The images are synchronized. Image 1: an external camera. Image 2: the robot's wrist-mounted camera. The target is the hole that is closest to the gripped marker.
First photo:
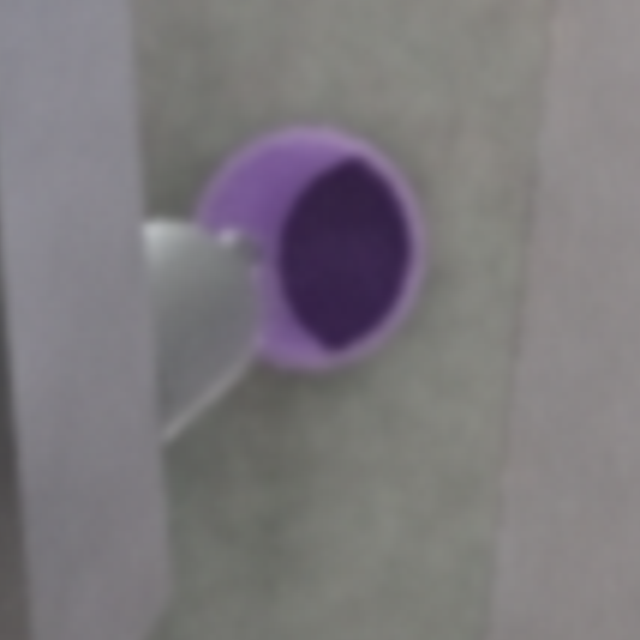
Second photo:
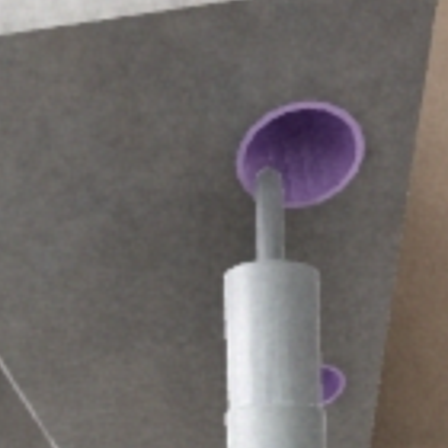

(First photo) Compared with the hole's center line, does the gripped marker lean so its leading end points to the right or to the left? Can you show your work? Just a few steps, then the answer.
Leading end at [246, 248]
10 mm back along its center line: [173, 311]
If it were straight, that would be at [201, 242]
The difference has a component of 31.0 px to the left
At about 19.85 px/mm, that's 31.0 / 19.85 = 1.6 mm
Its tail end leans asin(1.6 / 10) = 9° that way, so its leading end points to the right
Answer: Right
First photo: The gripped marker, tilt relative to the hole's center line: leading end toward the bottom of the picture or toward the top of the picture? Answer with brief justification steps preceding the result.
Leading end at [246, 248]
10 mm back along its center line: [173, 311]
If it were straight, that would be at [201, 242]
The difference has a component of 67.9 px toward the bottom of the picture
At about 20.52 px/mm, that's 67.9 / 20.52 = 3.3 mm
Its tail end leans asin(3.3 / 10) = 19° that way, so its leading end points toward the top of the picture
Answer: Up
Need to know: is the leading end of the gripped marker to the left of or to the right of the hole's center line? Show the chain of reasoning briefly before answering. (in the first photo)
Leading end at [246, 248], hole at [306, 248]
Gap along the axis ≈ 0.2 mm
Pushed straight in, it lands at [247, 248]
Its miss has a component of 59.8 px to the left
Scale that way ≈ 19.61 px/mm
Offset = 59.8 / 19.61 = 3.0 mm
Answer: Left
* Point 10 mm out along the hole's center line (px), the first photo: [262, 242]
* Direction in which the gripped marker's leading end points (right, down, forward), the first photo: [0.30, -0.34, 0.89]
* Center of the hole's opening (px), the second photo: [300, 158]
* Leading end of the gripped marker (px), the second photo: [268, 168]
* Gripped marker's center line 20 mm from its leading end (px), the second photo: [275, 391]
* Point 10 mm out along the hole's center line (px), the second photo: [317, 252]
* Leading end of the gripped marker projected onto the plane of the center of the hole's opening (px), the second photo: [268, 166]
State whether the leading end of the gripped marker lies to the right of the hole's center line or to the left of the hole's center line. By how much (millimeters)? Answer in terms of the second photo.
Left, 3.0 mm
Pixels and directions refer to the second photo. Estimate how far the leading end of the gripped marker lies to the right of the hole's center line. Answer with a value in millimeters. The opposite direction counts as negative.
-3.0
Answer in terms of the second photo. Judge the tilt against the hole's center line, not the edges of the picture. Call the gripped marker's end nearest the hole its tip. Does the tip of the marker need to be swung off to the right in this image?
No.
